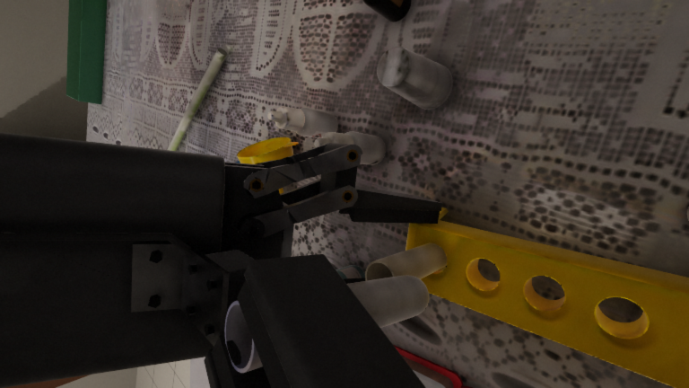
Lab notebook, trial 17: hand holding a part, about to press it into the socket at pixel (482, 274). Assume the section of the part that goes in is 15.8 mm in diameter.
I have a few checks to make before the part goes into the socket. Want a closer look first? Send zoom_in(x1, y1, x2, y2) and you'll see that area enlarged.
zoom_in(350, 170, 560, 380)
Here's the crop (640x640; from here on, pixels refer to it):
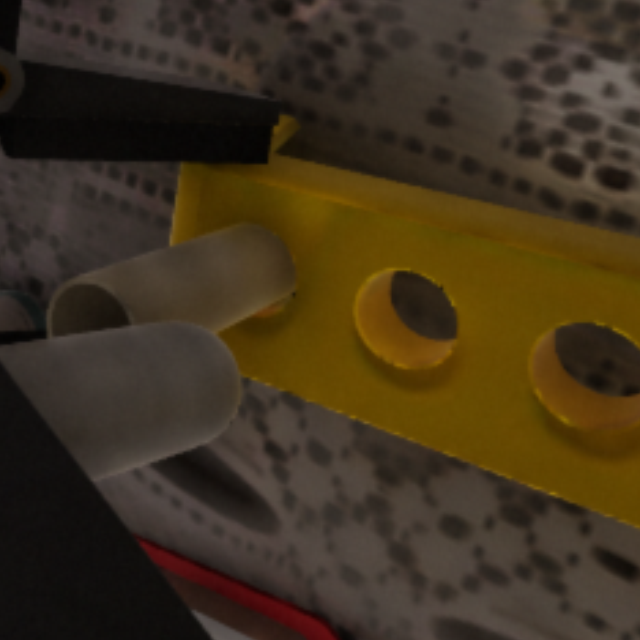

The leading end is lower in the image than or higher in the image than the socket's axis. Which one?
Higher

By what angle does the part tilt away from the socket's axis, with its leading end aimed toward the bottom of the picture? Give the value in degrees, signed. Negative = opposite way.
+5

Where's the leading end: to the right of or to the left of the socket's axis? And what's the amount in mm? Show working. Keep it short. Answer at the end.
Leading end at (204, 377), socket at (405, 318)
Gap along the axis ≈ 51.9 mm
Pushed straight in, it lands at (342, 297)
Its miss has a component of 63.5 px left
Scale that way ≈ 6.08 px/mm
Offset = 63.5 / 6.08 = 10.4 mm
Answer: 10.4 mm left

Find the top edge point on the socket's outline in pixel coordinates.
(406, 270)

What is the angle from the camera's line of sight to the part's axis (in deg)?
37

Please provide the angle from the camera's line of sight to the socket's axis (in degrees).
22

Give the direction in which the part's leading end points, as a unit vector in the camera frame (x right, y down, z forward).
[0.74, 0.07, 0.67]

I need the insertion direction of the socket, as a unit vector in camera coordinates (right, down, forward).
[0.64, -0.03, 0.77]
